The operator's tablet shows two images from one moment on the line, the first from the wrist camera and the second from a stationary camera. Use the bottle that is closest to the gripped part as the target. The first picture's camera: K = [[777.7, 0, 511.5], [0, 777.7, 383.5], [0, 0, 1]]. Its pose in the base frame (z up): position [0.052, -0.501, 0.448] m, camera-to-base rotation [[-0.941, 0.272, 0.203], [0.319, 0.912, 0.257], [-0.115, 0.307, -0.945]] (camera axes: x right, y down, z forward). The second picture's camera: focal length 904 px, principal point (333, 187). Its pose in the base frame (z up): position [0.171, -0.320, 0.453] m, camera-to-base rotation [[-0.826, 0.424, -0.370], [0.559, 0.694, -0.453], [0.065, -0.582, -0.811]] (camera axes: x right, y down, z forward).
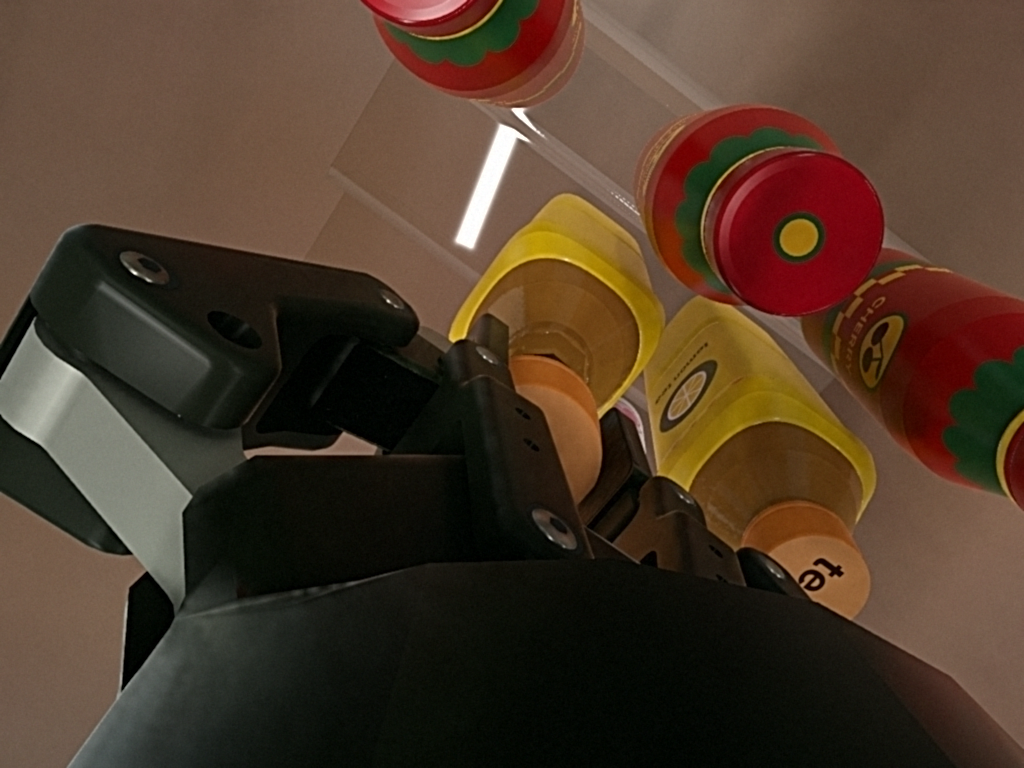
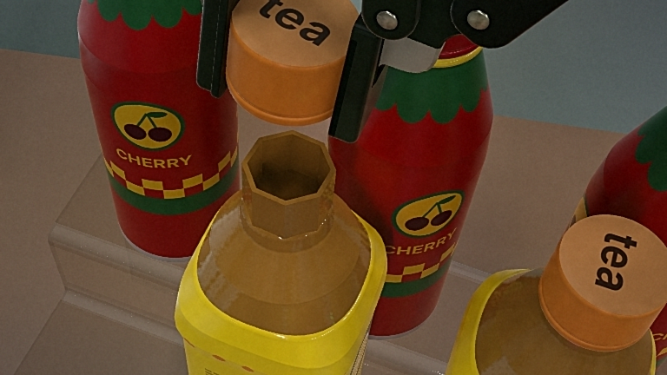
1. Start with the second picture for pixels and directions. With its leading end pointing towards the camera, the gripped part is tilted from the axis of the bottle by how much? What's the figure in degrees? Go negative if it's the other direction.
+1.2
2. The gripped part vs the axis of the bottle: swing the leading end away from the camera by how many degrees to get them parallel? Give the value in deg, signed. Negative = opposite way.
+1.2
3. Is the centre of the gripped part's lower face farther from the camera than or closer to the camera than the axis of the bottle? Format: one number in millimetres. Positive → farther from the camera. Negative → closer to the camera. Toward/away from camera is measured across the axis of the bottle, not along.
+3.6
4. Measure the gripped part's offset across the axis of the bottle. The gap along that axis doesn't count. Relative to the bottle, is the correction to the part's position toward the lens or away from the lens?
Toward the lens
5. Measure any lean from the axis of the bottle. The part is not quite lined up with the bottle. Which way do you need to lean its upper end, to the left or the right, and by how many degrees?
To the left, 4.2°
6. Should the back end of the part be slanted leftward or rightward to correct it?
It should be slanted leftward.
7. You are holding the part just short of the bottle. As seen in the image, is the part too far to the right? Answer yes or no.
No
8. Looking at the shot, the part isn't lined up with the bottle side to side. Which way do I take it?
Right
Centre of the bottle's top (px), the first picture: (538, 392)
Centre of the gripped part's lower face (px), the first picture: (528, 420)
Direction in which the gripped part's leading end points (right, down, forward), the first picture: [0.04, -0.31, 0.95]
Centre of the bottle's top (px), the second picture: (288, 166)
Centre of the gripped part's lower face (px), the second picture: (288, 81)
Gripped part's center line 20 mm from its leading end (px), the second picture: (296, 21)
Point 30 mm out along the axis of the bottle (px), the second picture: (291, 93)
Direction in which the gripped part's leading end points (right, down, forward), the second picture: [-0.14, 0.59, 0.79]
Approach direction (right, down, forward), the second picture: [-0.06, 0.58, 0.81]
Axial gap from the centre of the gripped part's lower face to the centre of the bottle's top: 30.5 mm
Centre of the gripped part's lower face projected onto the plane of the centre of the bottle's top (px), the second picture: (285, 155)
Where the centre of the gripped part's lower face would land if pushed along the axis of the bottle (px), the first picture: (539, 379)
